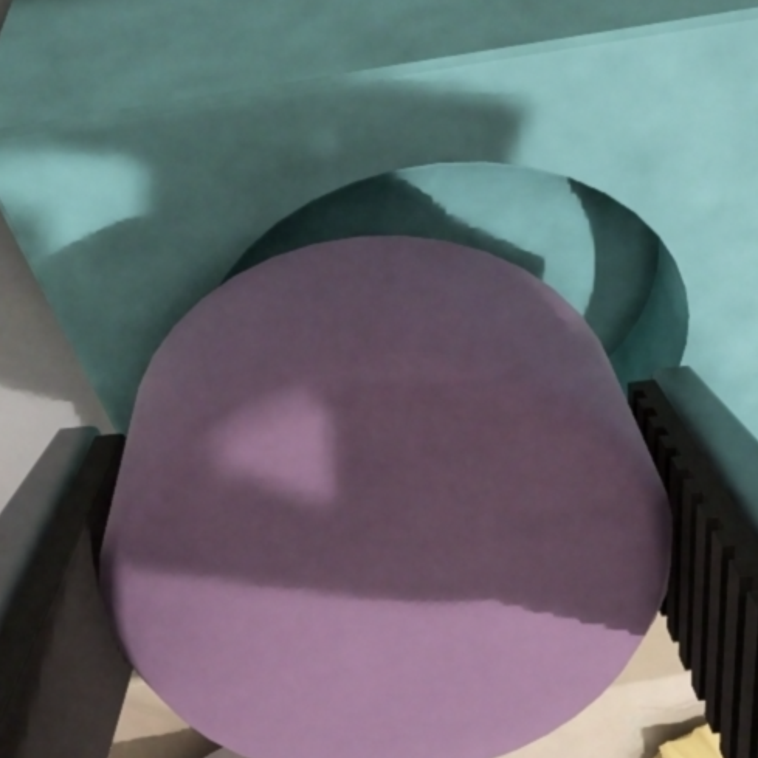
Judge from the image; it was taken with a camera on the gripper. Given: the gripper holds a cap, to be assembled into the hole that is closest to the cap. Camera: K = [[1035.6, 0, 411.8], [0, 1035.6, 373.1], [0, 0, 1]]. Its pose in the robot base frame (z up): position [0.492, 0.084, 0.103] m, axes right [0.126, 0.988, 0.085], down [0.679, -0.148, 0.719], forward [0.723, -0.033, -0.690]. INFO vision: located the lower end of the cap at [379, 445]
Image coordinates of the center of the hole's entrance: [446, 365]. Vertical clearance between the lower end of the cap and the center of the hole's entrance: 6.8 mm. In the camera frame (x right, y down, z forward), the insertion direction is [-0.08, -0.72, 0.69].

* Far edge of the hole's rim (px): [457, 509]
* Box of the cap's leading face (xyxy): [134, 229, 616, 610]
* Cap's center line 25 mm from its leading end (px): [394, 606]
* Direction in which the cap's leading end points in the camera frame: [-0.08, -0.56, 0.82]
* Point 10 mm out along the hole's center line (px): [456, 430]
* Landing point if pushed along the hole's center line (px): [376, 402]
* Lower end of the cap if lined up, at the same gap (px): [453, 408]
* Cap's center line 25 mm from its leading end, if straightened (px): [395, 637]
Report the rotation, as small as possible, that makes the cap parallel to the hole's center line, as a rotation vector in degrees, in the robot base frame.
[1, 12, 0]
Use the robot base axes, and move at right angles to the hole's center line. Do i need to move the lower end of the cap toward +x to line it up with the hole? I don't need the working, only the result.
No
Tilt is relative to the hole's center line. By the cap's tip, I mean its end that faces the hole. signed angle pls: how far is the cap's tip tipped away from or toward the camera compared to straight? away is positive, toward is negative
+12°
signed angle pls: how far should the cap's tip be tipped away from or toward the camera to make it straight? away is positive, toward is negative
-12°
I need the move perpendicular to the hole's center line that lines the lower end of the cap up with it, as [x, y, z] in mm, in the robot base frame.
[-4.5, 9.1, 0.0]
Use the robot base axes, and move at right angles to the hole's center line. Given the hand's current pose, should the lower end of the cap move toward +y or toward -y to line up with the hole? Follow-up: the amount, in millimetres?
+y, 9 mm
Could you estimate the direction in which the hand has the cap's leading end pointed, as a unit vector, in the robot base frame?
[0.20, -0.03, -0.98]
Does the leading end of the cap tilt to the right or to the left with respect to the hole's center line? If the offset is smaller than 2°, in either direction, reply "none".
none
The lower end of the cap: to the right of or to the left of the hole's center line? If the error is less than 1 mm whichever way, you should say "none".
Left
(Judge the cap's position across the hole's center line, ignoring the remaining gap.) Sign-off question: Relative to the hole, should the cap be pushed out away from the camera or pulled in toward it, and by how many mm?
In toward the camera, 5 mm
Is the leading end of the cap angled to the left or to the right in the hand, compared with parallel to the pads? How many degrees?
Left, 1°
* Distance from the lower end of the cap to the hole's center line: 10 mm
